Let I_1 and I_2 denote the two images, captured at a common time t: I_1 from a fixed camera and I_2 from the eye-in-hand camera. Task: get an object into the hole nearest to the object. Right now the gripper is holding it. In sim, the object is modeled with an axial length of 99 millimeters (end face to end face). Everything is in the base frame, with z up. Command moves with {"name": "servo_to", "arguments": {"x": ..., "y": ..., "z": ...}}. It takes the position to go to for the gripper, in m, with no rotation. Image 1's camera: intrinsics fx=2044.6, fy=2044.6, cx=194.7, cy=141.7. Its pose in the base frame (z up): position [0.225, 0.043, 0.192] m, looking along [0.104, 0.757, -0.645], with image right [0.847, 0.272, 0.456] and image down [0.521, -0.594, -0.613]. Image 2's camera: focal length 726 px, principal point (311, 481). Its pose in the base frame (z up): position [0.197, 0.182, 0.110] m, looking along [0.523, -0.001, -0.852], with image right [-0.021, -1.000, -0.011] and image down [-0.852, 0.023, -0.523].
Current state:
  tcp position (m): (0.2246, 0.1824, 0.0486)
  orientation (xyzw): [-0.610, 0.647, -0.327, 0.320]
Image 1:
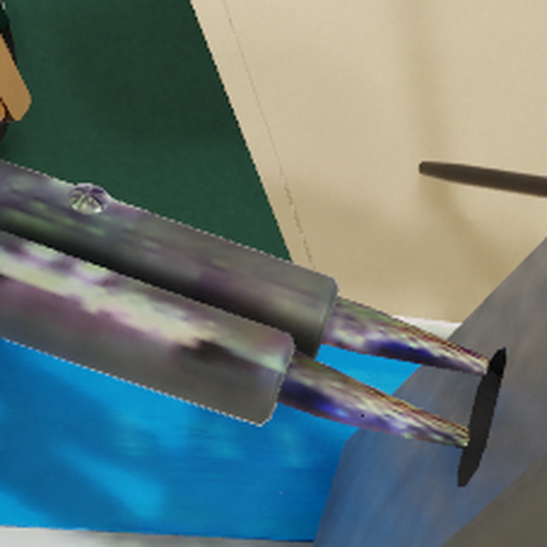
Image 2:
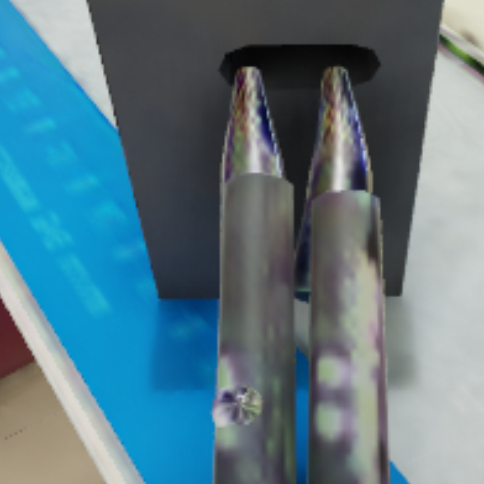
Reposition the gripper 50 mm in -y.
{"name": "servo_to", "arguments": {"x": 0.2246, "y": 0.1324, "z": 0.0486}}
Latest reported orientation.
[-0.610, 0.647, -0.327, 0.320]
